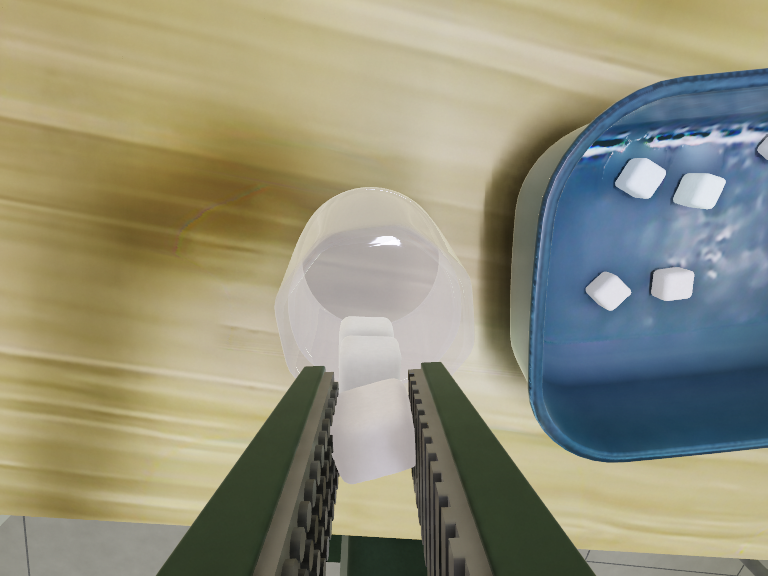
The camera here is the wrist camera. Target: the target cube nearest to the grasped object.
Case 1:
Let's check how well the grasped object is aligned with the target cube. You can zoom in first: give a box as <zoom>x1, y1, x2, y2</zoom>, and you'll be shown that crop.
<zoom>240, 310, 460, 530</zoom>
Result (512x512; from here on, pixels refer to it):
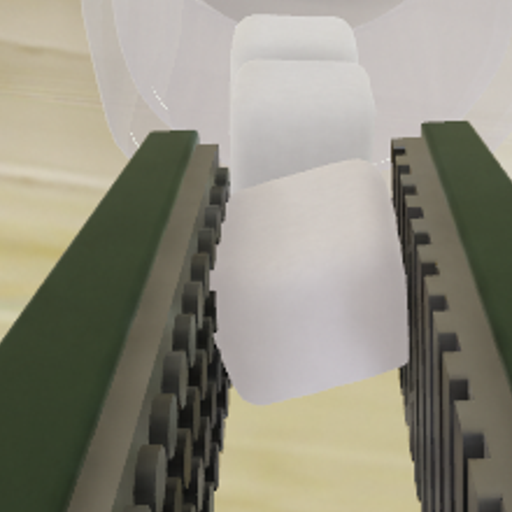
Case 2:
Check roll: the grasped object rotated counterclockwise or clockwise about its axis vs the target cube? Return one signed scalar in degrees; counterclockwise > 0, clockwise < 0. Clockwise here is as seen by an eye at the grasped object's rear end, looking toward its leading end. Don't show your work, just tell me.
20
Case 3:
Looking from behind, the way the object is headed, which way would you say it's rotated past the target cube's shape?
Counterclockwise.
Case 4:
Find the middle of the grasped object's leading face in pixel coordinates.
(311,220)
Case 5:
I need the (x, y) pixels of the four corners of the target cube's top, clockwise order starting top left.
(237,103), (374,108), (364,228), (232,224)
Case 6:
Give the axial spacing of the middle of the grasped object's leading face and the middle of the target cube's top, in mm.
13.2 mm
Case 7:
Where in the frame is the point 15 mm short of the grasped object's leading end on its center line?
(312,327)
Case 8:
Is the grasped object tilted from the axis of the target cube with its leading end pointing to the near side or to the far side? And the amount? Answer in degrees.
far side, 1°
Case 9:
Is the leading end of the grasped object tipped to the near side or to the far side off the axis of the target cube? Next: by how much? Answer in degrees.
far side, 1°
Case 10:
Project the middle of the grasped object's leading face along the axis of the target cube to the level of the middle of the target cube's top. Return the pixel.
(308,150)
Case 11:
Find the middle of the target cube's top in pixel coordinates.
(302,167)
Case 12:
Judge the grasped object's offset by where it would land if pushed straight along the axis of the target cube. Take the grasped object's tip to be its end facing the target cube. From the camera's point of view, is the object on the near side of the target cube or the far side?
The near side.
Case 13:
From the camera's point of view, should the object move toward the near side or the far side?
Toward the far side.
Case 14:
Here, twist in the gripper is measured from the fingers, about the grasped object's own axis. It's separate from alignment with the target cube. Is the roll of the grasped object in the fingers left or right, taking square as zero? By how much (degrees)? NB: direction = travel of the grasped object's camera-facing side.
left, 15°
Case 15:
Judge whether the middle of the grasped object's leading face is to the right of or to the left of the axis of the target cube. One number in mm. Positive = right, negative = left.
0.7
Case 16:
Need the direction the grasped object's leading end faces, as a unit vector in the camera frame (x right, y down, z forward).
[-0.03, -0.27, 0.96]
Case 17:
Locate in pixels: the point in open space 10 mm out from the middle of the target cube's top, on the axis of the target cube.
(304,220)
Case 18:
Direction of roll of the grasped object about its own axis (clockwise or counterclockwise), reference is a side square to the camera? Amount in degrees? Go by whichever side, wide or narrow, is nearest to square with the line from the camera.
counterclockwise, 17°
